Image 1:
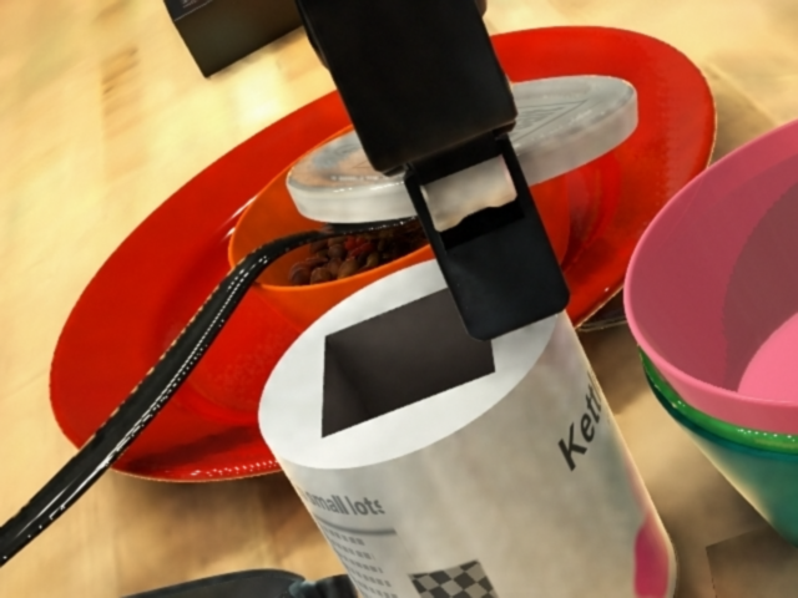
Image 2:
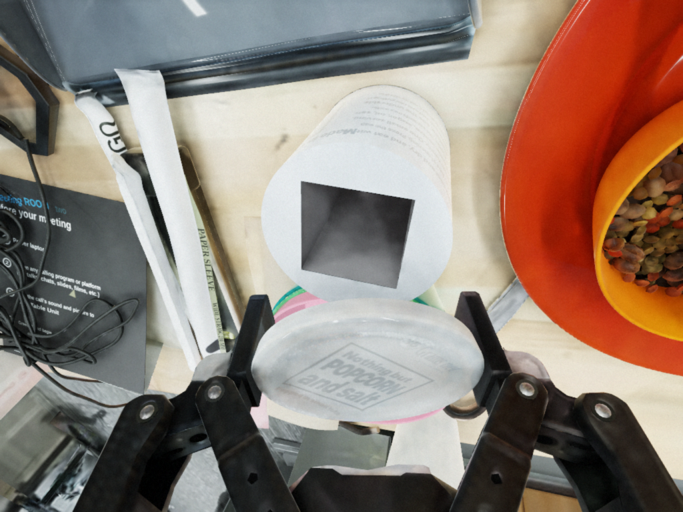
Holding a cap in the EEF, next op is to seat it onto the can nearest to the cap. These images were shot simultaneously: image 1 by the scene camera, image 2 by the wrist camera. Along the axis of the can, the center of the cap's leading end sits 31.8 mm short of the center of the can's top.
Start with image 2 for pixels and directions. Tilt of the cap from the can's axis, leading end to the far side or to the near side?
near side
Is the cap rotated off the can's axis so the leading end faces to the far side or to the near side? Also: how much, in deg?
8 deg to the near side
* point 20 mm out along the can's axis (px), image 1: [367, 284]
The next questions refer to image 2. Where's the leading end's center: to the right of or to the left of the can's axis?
right
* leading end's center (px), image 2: [365, 362]
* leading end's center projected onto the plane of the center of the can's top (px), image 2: [378, 301]
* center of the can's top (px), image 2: [351, 238]
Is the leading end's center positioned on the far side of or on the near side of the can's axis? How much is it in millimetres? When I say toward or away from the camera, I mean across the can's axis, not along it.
27.7 mm to the far side
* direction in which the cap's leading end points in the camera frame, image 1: [0.26, 0.92, 0.30]
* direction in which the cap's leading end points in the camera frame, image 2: [0.00, -0.73, 0.69]
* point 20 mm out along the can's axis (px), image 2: [339, 270]
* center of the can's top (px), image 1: [404, 352]
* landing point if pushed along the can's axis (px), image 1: [518, 272]
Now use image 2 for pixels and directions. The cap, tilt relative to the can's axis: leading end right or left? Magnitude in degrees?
15 deg left
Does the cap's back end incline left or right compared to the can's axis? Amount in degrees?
15 deg right
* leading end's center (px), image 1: [465, 160]
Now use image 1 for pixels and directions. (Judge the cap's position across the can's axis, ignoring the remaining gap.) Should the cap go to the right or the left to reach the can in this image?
The left
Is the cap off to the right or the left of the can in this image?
The right
